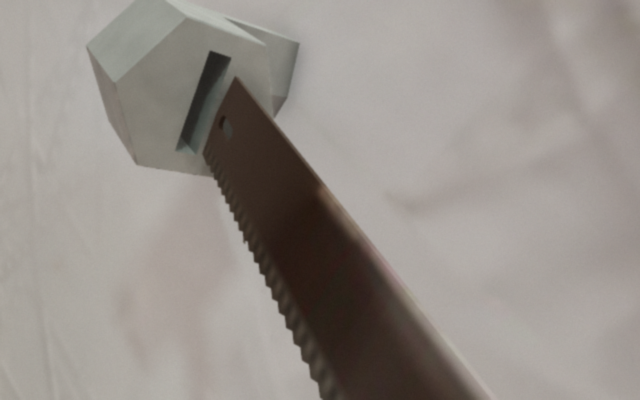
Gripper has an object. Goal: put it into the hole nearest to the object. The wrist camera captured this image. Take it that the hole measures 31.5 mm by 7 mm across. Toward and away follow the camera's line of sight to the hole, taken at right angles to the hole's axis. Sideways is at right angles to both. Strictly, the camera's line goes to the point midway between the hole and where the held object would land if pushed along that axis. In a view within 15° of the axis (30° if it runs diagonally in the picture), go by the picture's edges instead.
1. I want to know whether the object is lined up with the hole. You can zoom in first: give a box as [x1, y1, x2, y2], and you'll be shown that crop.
[120, 0, 460, 340]
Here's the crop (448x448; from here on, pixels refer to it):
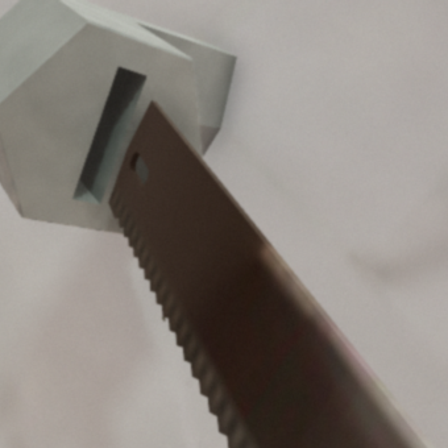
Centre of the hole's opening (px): [108, 138]
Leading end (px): [129, 150]
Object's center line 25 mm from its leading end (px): [160, 199]
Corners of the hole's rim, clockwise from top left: [118, 66], [147, 75], [100, 204], [72, 199]
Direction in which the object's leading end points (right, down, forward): [-0.39, -0.51, 0.77]
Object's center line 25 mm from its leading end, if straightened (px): [178, 197]
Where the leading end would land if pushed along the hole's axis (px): [124, 145]
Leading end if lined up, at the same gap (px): [114, 143]

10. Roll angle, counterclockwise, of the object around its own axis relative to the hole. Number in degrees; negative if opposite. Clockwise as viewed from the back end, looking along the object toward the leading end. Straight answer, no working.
-1

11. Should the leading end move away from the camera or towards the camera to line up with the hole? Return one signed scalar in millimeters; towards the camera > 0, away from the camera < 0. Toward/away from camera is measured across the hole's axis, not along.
3.9

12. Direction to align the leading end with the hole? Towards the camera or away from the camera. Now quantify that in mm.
3.9 mm towards

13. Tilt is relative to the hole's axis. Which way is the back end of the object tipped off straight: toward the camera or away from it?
The back end is tipped toward the camera.

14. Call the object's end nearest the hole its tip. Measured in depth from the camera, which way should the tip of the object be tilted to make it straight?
Toward the camera

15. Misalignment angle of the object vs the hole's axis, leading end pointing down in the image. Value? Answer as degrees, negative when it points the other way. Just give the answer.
-6

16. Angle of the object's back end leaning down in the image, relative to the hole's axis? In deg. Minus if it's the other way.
6
